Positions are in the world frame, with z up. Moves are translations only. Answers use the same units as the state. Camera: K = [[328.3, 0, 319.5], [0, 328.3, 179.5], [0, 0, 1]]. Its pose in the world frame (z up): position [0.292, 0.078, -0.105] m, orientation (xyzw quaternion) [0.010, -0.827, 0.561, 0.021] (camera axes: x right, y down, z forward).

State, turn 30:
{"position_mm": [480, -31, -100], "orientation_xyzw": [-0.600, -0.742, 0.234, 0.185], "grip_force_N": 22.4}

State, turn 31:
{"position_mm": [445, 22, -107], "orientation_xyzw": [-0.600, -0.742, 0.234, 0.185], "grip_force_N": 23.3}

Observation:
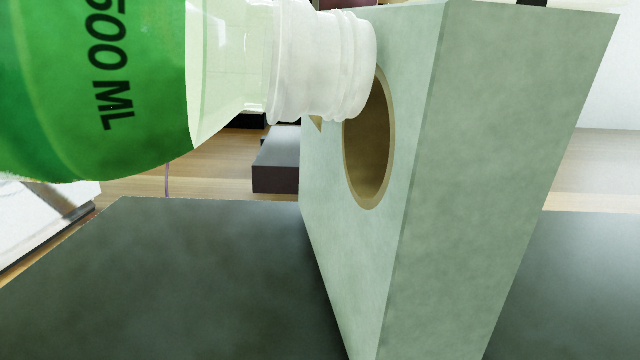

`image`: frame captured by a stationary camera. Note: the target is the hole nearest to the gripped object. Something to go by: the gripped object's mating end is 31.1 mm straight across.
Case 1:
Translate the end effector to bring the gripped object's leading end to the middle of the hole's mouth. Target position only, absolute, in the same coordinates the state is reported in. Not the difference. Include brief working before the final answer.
Now at [445, 22, -107]
Move by [-3, 3, -17]
x: 445 - 3 = 442
y: 22 + 3 = 25
z: -107 - 17 = -124
Answer: [442, 25, -124]

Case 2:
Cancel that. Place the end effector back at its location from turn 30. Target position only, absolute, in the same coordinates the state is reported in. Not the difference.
[480, -31, -100]
